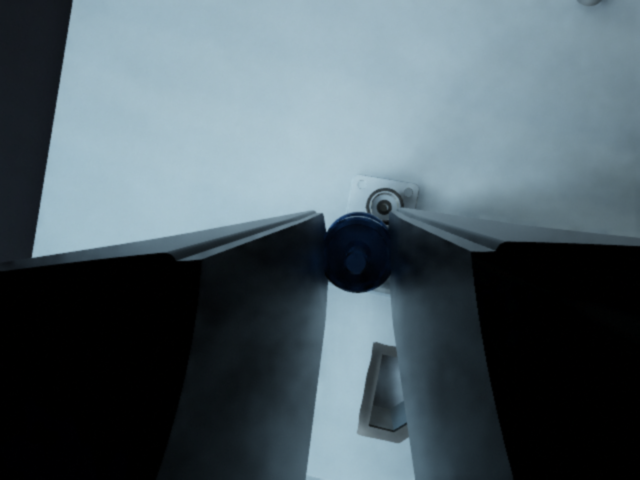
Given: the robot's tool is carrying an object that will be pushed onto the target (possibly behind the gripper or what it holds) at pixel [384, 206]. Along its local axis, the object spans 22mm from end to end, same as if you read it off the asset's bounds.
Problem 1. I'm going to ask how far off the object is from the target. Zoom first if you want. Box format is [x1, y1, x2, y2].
[260, 160, 450, 350]
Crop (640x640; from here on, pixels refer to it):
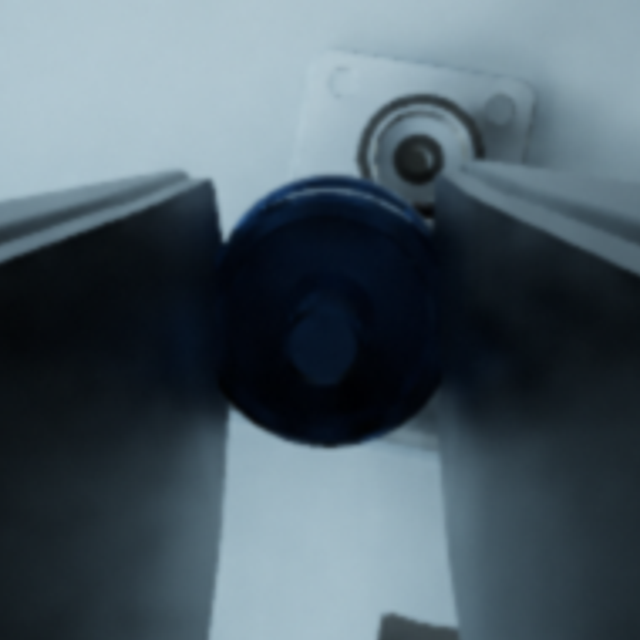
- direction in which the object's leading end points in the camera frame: [0.13, -0.10, 0.99]
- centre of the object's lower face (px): (331,287)
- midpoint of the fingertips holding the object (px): (313,240)

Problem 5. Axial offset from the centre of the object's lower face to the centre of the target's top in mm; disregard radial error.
Unclear when looking along the axis: probably 2 to 13 mm. A look from the side would settle it.

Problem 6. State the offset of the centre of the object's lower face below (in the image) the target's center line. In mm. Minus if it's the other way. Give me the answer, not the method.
9
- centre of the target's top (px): (420,156)
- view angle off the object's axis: 7°
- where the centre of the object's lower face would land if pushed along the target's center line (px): (331,284)

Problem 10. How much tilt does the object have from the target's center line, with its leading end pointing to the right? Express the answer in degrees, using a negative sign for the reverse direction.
1
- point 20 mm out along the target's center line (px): (450,122)
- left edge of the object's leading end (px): (219,286)

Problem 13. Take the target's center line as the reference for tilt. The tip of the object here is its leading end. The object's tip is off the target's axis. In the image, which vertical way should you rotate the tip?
Down

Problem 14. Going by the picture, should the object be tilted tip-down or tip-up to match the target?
tip-down
